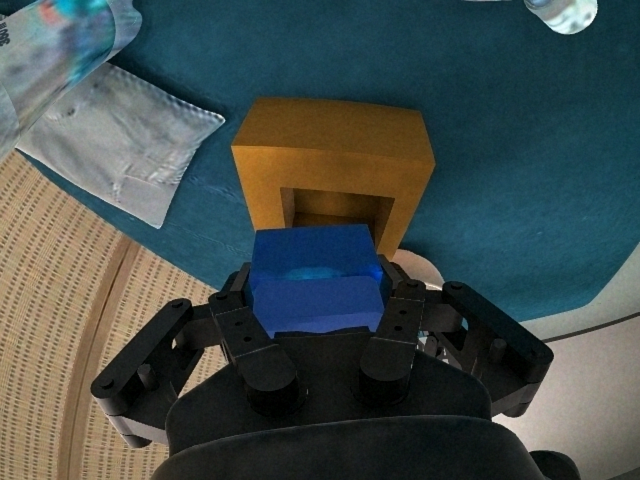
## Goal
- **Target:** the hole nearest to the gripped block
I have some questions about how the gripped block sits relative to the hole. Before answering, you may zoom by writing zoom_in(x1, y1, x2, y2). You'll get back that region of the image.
zoom_in(200, 110, 460, 370)
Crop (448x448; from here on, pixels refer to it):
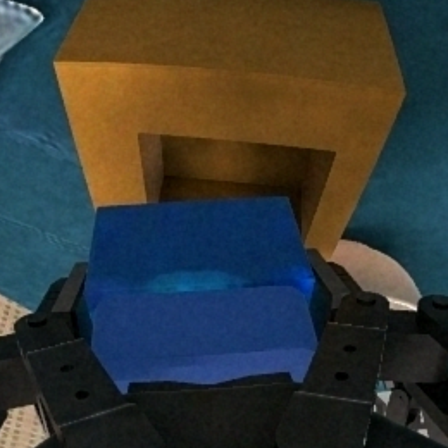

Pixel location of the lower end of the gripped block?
(195, 270)

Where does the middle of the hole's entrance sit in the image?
(231, 199)

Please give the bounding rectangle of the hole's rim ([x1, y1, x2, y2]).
[137, 132, 337, 251]

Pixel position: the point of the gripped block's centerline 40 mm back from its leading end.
(202, 362)

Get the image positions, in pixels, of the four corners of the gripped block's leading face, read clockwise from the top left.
(95, 206), (289, 196), (273, 319), (121, 328)

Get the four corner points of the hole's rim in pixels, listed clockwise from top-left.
(137, 132), (337, 151), (301, 251), (151, 236)

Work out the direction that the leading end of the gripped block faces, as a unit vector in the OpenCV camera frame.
[-0.07, -0.64, 0.77]

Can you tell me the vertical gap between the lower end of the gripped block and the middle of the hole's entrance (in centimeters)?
2.9 cm

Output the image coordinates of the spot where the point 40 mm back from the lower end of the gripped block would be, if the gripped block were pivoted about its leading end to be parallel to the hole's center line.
(181, 378)

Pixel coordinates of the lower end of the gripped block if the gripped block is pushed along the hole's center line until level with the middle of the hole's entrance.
(203, 206)

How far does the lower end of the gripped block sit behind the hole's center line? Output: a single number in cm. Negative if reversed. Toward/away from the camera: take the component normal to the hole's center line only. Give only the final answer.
0.6

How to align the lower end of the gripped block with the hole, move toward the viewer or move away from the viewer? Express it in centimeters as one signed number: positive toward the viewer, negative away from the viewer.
0.6

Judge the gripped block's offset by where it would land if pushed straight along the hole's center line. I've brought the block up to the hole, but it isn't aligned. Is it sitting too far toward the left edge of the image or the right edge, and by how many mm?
The left edge, 10 mm

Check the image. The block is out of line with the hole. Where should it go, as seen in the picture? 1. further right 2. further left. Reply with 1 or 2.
1

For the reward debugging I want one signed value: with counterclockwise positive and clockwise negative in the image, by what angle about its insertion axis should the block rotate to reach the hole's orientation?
-2.1°

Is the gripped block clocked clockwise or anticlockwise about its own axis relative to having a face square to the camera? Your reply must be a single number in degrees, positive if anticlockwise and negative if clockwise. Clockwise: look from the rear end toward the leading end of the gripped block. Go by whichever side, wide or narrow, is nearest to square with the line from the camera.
-1.5

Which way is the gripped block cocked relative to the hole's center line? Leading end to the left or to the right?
Left

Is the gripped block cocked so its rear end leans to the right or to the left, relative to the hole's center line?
Right

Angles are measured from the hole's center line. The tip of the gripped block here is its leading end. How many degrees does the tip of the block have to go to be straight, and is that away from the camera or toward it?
18.6°, toward the camera
